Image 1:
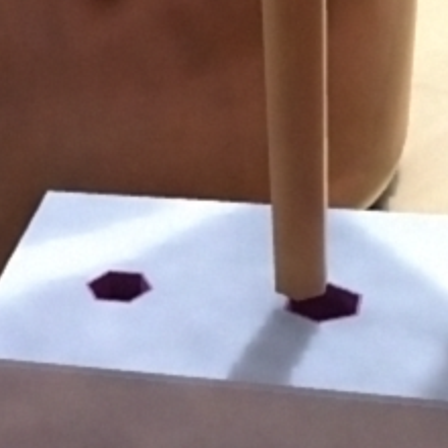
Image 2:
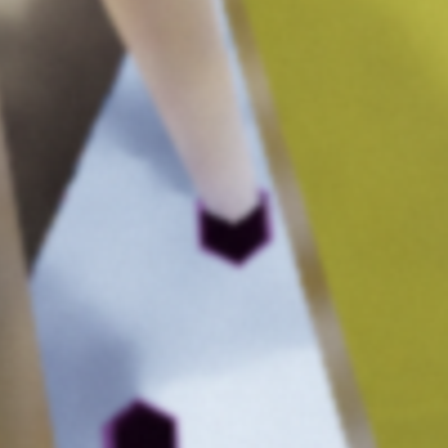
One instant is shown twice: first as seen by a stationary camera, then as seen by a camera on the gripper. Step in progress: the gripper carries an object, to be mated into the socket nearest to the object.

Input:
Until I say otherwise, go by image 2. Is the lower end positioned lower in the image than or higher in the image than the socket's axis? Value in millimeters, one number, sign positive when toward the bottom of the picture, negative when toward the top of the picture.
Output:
-2

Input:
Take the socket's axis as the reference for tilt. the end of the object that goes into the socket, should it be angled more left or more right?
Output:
left

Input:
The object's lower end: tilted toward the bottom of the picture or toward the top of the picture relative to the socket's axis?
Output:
Down

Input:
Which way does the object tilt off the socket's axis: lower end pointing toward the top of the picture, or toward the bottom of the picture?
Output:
Down
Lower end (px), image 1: (301, 285)
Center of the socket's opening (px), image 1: (323, 302)
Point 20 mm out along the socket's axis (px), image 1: (332, 91)
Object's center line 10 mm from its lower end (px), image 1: (298, 185)
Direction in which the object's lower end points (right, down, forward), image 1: [0.16, 0.78, 0.61]
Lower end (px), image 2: (231, 192)
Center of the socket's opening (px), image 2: (234, 221)
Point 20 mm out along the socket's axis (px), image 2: (235, 211)
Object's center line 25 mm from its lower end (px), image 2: (217, 152)
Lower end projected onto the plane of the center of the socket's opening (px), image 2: (231, 193)
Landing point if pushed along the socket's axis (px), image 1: (300, 307)

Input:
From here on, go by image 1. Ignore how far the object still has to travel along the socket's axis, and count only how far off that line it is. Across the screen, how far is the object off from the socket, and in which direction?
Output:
2 mm to the left
